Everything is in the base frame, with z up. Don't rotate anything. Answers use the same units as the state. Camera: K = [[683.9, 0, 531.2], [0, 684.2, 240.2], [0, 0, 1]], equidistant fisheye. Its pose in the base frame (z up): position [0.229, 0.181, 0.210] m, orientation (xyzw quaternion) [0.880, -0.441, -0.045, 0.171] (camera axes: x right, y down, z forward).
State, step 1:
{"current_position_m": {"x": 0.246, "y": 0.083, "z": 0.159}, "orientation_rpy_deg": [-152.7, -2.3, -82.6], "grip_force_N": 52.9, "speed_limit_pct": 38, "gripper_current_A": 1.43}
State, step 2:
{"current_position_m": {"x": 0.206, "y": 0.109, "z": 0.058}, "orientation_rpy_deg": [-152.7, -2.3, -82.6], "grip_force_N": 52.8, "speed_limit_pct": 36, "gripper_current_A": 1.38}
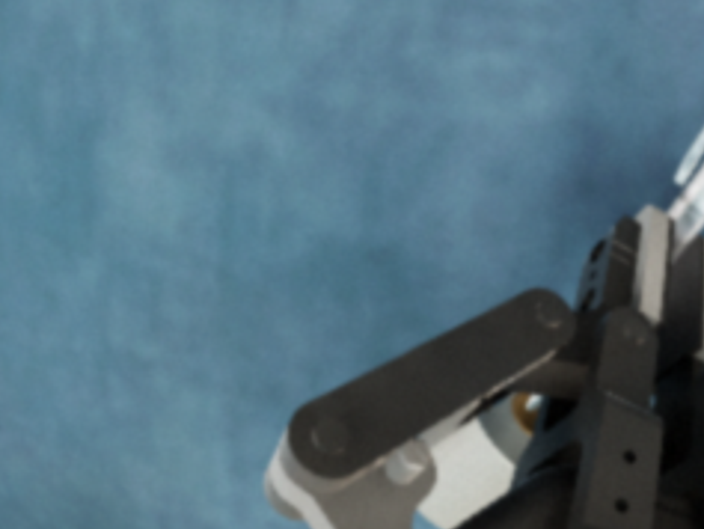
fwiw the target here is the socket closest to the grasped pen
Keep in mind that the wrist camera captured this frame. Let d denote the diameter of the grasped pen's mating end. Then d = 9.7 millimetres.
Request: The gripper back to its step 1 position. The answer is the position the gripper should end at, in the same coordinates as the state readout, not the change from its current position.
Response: {"x": 0.246, "y": 0.083, "z": 0.159}
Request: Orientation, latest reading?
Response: [-152.7, -2.3, -82.6]
